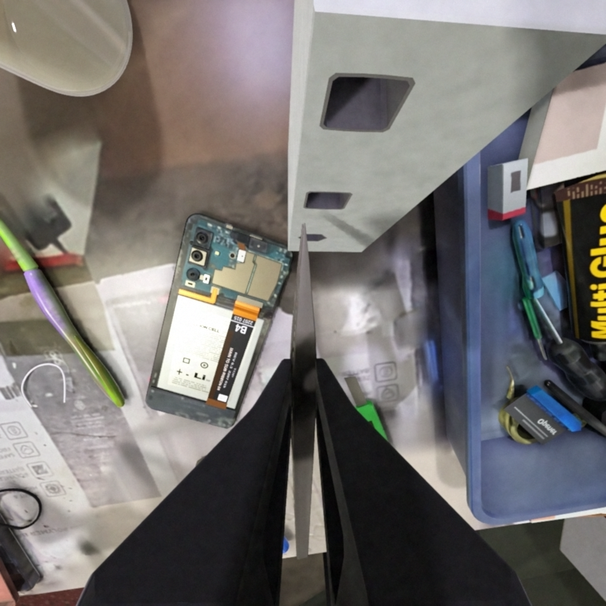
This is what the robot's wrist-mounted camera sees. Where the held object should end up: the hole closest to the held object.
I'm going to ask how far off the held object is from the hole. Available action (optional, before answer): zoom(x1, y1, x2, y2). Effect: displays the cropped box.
zoom(220, 170, 380, 330)
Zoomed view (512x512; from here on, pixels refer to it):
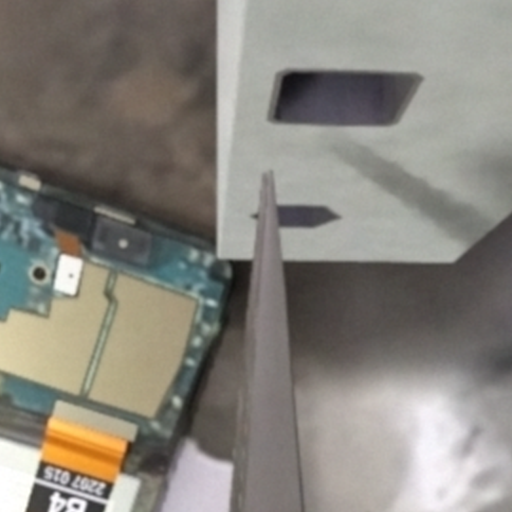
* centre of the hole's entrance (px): (341, 100)
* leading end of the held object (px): (267, 171)
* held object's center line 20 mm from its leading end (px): (266, 358)
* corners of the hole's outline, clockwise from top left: (283, 70), (418, 74), (390, 125), (272, 122)
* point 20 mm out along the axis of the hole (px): (342, 287)
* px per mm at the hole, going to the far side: 3.9
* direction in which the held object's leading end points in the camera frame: [0.00, -0.99, -0.17]
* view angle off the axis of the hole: 67°
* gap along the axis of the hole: 7 mm
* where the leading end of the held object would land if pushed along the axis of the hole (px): (267, 104)
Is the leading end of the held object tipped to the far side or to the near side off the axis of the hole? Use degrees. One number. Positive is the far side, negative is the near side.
-13
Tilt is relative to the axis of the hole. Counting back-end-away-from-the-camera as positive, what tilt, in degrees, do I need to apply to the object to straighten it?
-13 degrees
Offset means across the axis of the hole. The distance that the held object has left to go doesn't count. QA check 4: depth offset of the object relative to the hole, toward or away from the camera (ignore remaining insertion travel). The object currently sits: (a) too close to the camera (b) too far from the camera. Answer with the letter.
b
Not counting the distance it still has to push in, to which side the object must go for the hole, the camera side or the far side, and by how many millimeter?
To the camera side, 1 mm.
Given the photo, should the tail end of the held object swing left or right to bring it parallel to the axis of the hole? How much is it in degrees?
1° right
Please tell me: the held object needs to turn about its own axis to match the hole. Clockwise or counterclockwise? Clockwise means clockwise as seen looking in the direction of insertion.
counterclockwise
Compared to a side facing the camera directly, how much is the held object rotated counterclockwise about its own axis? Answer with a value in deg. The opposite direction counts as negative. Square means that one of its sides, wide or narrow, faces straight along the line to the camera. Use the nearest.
-13
